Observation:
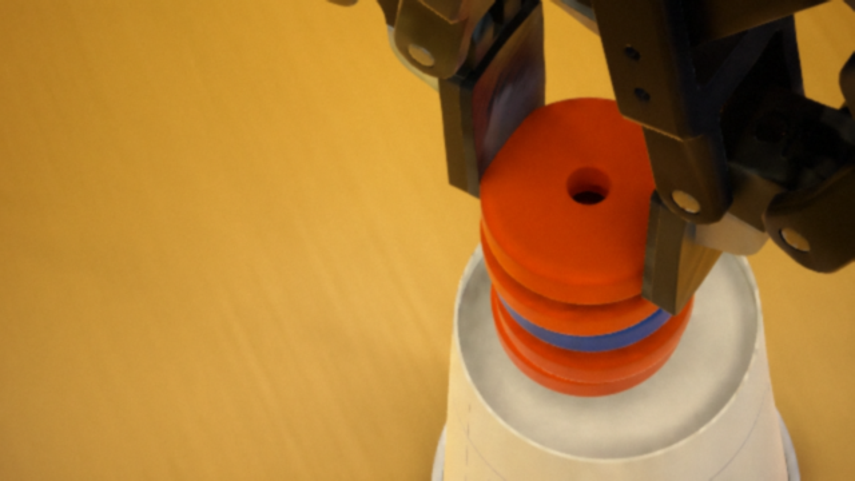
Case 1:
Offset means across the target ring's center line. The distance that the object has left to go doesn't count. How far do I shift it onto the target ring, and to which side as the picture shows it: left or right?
0.7 mm to the left
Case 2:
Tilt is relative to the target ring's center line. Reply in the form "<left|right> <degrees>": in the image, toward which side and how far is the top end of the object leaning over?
right 2
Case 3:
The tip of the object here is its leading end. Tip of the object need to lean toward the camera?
No
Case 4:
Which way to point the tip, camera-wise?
Away from the camera.
